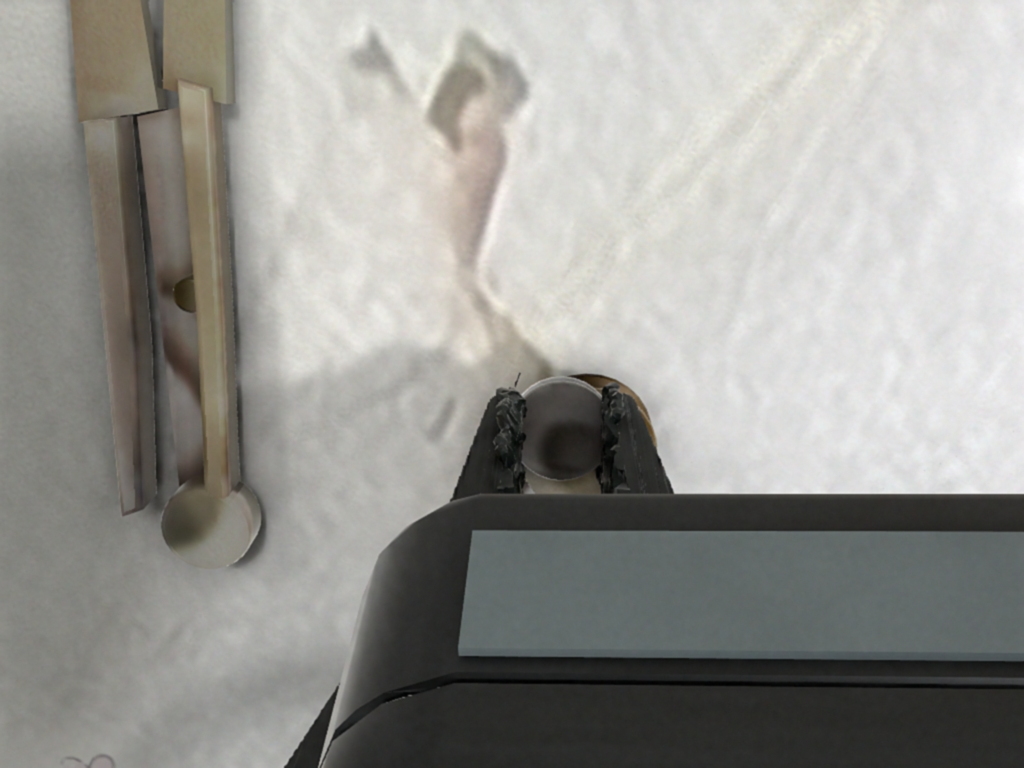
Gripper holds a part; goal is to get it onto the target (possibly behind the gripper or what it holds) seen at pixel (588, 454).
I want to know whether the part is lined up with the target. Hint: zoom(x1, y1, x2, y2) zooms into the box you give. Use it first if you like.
zoom(390, 290, 700, 600)
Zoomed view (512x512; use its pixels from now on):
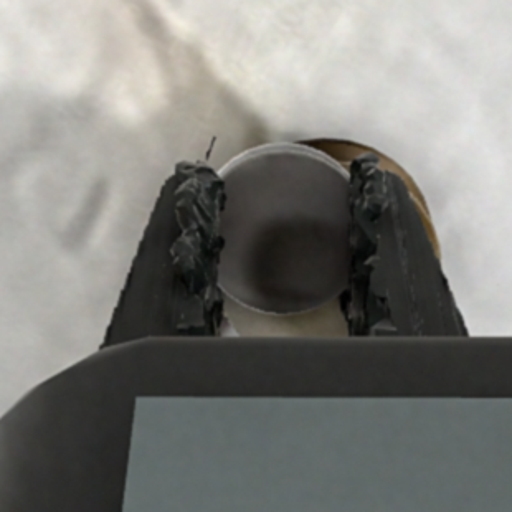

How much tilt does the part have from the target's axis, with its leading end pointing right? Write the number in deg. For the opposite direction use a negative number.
0

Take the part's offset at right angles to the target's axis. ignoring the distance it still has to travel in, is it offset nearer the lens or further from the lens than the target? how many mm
nearer the lens, 6.3 mm

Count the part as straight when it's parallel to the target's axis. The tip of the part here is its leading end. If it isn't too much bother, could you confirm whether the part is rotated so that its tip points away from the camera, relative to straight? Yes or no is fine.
Yes

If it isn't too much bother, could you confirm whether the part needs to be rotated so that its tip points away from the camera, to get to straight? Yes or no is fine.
No

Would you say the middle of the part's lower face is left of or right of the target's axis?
Left

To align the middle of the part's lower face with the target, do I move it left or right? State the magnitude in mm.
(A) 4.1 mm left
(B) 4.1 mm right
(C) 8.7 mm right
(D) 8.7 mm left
B

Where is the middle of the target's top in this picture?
(327, 271)

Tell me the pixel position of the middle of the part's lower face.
(282, 223)

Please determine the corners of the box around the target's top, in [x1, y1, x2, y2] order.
[214, 163, 441, 373]

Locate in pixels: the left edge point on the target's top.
(213, 282)

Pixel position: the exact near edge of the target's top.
(317, 163)

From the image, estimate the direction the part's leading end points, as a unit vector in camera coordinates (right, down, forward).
[0.04, -0.24, 0.97]

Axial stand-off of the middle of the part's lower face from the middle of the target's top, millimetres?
1.3 mm

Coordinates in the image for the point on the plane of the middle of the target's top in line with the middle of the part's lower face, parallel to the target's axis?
(282, 218)

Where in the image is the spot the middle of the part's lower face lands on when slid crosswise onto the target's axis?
(328, 276)
